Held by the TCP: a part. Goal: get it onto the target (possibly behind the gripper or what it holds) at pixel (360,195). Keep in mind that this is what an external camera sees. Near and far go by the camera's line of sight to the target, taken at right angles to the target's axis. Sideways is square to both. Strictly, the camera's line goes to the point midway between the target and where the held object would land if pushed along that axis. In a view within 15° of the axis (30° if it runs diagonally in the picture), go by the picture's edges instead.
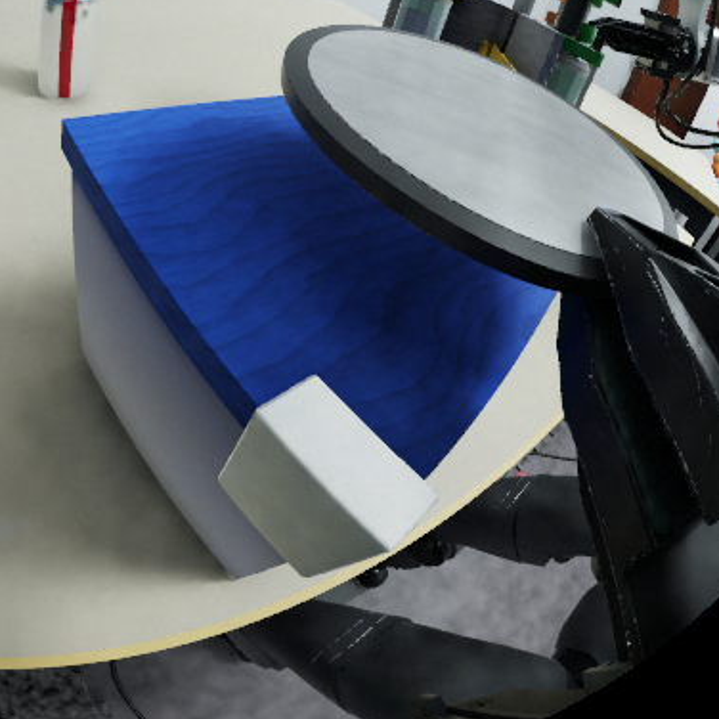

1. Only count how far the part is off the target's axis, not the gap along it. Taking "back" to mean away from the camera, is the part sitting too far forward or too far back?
too far forward
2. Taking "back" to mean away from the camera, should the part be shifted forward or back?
back
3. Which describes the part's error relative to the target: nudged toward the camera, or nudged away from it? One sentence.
It's nudged toward the camera.
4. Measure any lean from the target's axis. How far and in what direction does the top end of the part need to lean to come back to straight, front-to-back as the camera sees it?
4.5° away from the camera
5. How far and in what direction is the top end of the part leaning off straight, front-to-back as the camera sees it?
4.5° toward the camera
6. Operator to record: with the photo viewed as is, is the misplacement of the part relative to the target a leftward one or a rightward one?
Rightward
